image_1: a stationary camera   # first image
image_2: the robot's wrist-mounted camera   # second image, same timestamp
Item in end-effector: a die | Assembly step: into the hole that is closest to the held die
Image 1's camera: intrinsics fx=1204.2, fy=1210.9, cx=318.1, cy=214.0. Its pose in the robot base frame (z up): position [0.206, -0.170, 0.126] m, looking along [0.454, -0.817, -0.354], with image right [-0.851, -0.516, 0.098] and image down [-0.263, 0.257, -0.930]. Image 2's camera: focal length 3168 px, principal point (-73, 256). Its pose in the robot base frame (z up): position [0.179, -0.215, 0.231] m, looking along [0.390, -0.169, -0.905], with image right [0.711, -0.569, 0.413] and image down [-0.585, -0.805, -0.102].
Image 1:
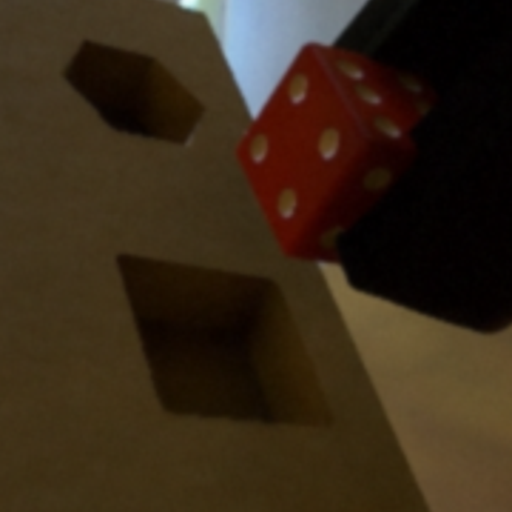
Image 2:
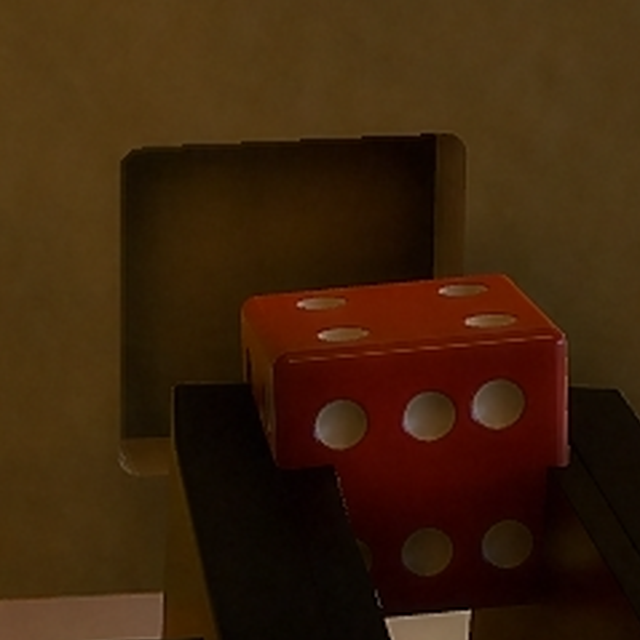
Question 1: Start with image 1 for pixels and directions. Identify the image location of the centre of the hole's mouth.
(225, 339)
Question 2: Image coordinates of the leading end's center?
(317, 214)
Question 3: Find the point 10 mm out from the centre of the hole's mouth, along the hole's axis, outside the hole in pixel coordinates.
(272, 271)
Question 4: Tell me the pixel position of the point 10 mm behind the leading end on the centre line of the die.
(369, 136)
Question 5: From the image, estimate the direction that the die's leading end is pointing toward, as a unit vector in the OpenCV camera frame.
[-0.48, 0.71, 0.51]
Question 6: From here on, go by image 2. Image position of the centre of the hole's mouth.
(291, 306)
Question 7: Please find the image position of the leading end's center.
(377, 410)
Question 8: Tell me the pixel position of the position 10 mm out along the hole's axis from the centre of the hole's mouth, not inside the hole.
(320, 344)
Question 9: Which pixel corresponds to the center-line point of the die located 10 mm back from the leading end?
(415, 456)
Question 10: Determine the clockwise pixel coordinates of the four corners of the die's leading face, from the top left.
(232, 295), (507, 269), (520, 523), (249, 549)
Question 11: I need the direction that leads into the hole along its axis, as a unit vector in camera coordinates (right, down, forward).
[-0.05, -0.20, 0.98]
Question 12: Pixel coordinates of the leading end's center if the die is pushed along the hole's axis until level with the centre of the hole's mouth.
(326, 342)
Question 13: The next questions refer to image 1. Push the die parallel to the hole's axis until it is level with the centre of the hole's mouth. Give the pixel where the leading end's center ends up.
(239, 326)
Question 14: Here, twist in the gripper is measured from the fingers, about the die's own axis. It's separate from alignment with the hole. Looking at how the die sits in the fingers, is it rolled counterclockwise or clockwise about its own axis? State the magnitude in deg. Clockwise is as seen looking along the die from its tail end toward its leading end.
Counterclockwise, 5°
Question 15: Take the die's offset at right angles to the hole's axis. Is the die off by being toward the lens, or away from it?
Away from the lens, 3 mm.
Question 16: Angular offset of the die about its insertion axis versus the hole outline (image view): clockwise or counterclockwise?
counterclockwise
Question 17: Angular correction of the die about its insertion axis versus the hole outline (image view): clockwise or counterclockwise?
clockwise
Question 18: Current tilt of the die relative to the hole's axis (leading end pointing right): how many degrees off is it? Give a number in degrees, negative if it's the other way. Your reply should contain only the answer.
1
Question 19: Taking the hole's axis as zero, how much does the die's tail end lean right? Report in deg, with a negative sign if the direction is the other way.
-1
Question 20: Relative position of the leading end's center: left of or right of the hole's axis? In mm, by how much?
0 mm
